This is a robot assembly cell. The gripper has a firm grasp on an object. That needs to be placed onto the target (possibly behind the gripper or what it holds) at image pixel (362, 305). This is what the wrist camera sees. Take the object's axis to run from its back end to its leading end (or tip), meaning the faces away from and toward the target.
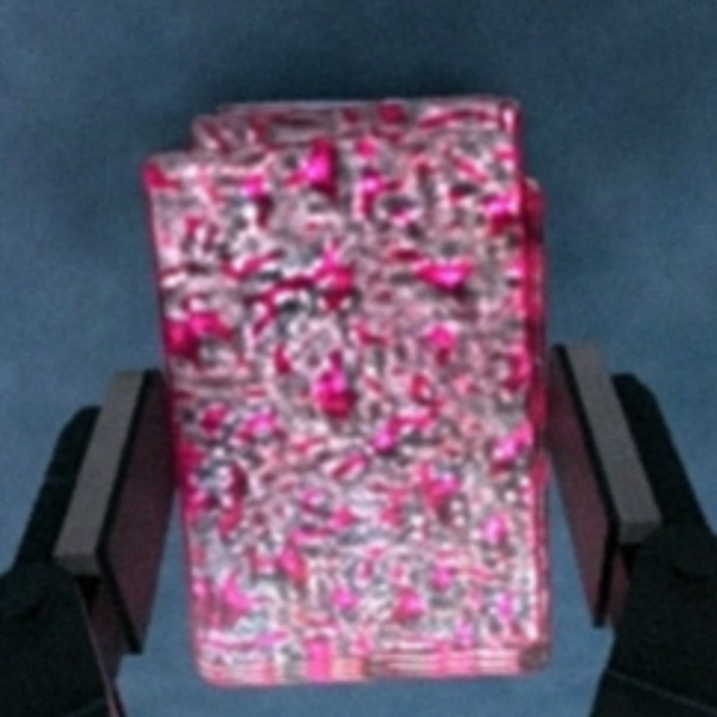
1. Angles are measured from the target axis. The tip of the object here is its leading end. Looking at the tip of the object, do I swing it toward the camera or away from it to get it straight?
Toward
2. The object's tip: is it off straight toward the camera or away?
Away, by 22°.
